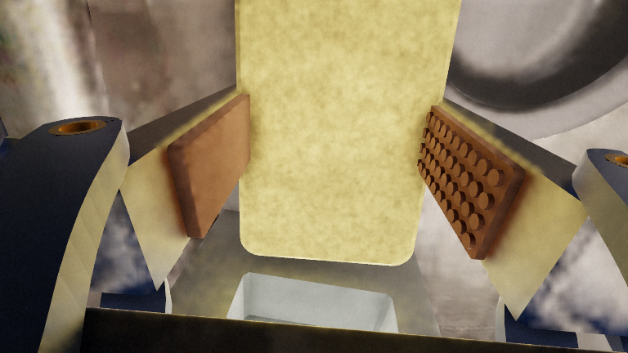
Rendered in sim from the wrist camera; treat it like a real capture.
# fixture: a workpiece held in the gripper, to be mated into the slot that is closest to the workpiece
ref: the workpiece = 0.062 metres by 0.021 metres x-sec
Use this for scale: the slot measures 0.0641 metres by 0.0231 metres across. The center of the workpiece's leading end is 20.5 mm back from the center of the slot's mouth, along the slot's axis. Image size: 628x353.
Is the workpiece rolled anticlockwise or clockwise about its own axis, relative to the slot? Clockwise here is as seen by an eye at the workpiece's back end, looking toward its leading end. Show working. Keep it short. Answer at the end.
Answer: Across its leading end, its midline runs from [253, 242] to [397, 253]
Matched to the slot, that would run from [254, 241] to [397, 254]
So it's rolled about 2° anticlockwise
Answer: anticlockwise
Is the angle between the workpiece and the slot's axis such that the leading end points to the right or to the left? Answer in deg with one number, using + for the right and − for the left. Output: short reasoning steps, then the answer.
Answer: Leading end at [324, 247]
50 mm back along its center line: [335, 119]
If it were straight, that would be at [347, 127]
The difference has a component of 14.0 px to the left
At about 3.12 px/mm, that's 14.0 / 3.12 = 4.5 mm
Its back end leans asin(4.5 / 50) = 5° that way, so its leading end points to the right
Answer: 5
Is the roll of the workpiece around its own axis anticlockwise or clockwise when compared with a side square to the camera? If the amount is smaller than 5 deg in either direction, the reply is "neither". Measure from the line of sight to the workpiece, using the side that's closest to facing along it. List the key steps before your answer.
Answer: Across its leading end, its midline runs from [253, 242] to [397, 253]
Square to the camera, that would run from [254, 241] to [397, 255]
So it's rolled about 2° anticlockwise
Answer: neither
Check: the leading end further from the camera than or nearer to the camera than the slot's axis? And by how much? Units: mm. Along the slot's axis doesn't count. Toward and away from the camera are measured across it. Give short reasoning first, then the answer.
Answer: Leading end at [324, 247], slot at [315, 307]
Gap along the axis ≈ 20.5 mm
Pushed straight in, it lands at [318, 282]
Its miss has a component of 24.7 px further from the camera
Scale that way ≈ 2.1 px/mm
Offset = 24.7 / 2.1 = 11.8 mm
Answer: further, 11.8 mm
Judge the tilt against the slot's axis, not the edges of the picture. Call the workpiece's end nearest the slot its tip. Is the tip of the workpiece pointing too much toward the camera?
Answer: Yes
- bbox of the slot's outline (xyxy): [223, 271, 402, 351]
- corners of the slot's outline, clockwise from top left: [244, 271], [391, 294], [402, 351], [223, 322]
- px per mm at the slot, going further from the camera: 2.3
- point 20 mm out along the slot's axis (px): [321, 272]
